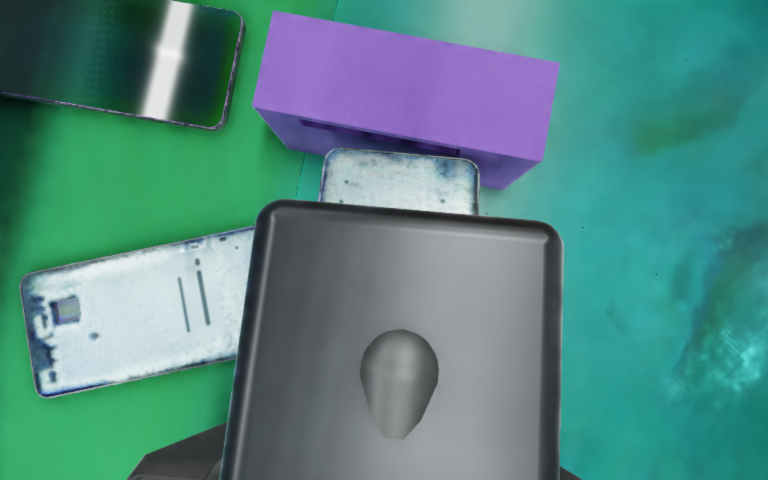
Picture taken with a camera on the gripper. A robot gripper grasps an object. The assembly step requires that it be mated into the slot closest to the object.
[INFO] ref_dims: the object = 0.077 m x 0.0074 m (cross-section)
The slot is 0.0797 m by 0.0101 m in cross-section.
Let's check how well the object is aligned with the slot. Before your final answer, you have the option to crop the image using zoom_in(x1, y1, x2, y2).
zoom_in(220, 0, 630, 410)
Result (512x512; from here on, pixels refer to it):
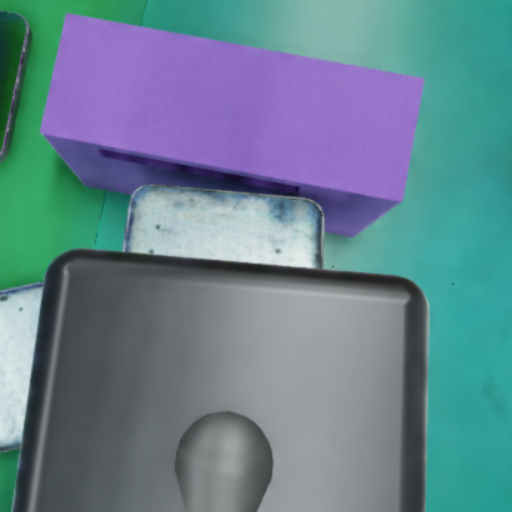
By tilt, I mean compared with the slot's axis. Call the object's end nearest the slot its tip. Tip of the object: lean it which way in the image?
Right
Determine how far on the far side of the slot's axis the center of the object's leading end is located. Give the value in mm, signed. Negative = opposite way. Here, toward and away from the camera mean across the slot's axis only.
5.8
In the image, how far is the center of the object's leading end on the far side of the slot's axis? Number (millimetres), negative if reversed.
5.8
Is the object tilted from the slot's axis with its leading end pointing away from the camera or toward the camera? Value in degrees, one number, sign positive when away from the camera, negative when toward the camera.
16
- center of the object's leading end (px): (228, 194)
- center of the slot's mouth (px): (198, 171)
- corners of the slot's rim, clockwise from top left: (97, 148), (300, 186), (297, 193), (102, 156)
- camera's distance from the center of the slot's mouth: 23.4 cm
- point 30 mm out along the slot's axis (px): (183, 245)
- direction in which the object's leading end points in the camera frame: [0.09, -0.94, 0.33]
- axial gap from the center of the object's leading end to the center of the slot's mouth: 5.3 mm
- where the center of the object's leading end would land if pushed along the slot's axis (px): (230, 182)
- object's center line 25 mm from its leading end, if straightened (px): (216, 255)
